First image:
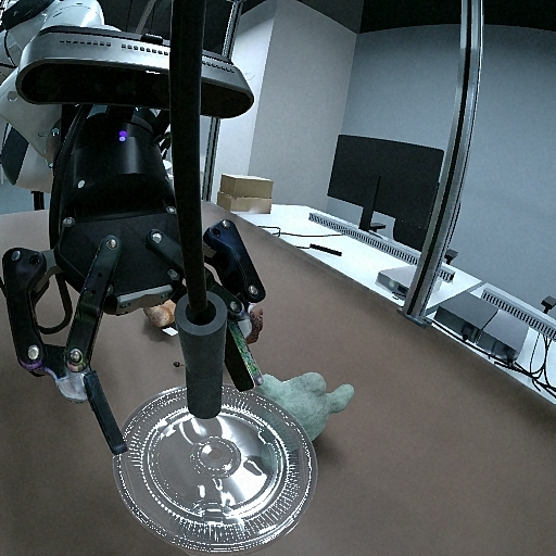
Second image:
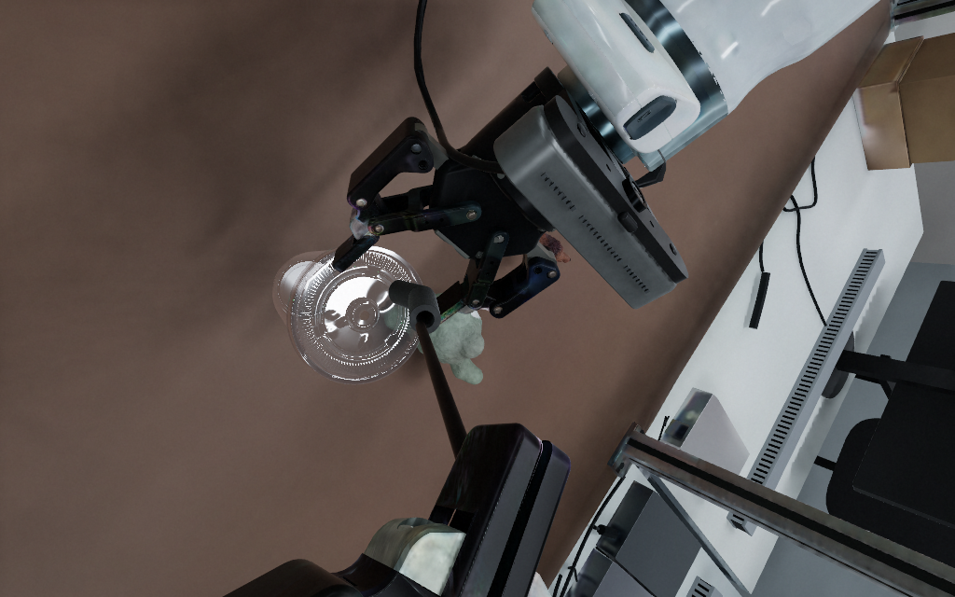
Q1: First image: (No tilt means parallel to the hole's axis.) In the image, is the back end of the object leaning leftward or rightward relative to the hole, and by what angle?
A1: Leftward, 2°
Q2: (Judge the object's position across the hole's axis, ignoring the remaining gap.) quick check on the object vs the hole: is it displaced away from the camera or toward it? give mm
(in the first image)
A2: toward the camera, 3 mm
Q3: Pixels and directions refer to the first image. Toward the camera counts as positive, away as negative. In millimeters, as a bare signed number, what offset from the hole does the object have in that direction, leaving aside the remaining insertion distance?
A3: 3
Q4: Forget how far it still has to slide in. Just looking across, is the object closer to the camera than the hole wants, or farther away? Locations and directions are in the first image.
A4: closer
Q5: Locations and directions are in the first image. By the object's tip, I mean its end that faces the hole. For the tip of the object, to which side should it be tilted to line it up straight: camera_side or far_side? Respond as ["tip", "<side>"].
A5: ["tip", "far_side"]
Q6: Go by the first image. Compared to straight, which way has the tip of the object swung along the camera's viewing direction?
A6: Toward the camera
